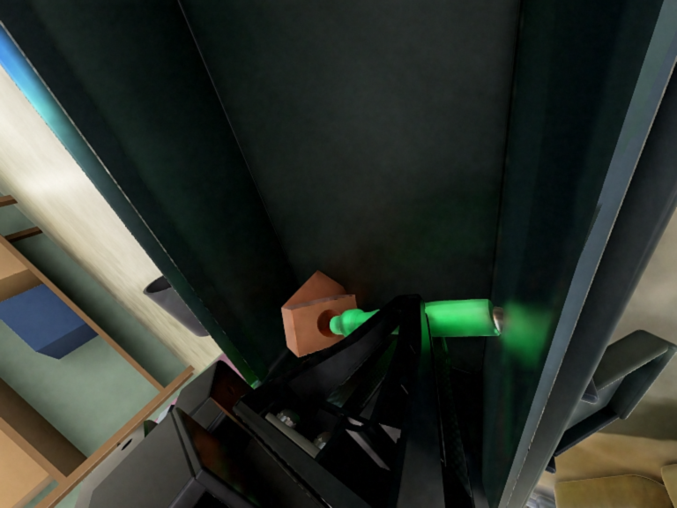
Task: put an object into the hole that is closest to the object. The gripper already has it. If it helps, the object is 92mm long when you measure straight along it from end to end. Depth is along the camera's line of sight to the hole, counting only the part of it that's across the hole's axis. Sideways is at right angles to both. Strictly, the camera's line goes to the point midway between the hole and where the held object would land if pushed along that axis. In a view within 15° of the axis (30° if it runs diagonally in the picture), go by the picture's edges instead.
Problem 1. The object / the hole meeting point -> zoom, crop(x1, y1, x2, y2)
crop(270, 260, 370, 360)
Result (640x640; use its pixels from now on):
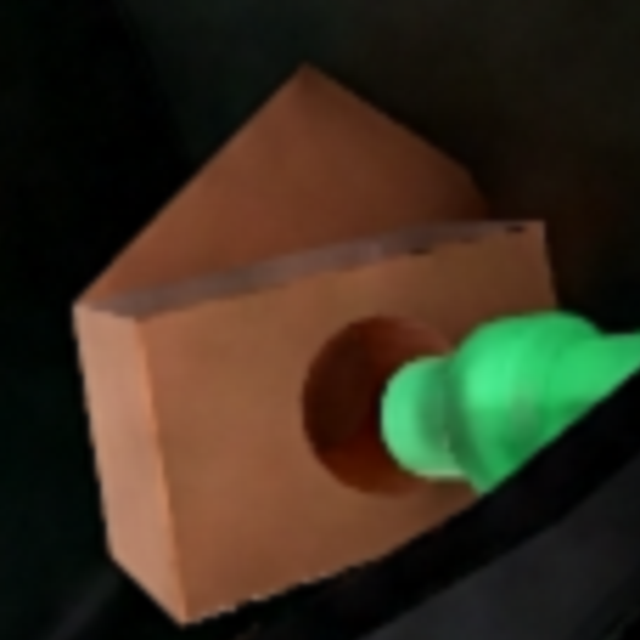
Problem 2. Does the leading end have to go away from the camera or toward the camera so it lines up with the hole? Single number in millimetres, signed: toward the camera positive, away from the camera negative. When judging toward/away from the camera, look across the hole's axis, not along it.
-0.9
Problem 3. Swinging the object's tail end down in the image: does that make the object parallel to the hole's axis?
yes
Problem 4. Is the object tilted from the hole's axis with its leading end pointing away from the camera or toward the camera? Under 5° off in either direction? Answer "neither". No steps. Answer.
toward
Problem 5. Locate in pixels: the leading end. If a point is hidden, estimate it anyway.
(422, 417)
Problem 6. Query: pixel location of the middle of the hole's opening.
(390, 404)
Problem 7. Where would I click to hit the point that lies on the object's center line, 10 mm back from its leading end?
(493, 414)
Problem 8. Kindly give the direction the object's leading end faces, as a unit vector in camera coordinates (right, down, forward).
[-0.70, 0.25, 0.67]
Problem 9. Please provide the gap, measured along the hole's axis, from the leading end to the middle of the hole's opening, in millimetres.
10.8
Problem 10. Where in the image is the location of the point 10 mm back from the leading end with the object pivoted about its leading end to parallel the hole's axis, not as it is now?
(464, 430)
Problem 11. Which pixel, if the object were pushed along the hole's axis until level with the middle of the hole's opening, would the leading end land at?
(382, 406)
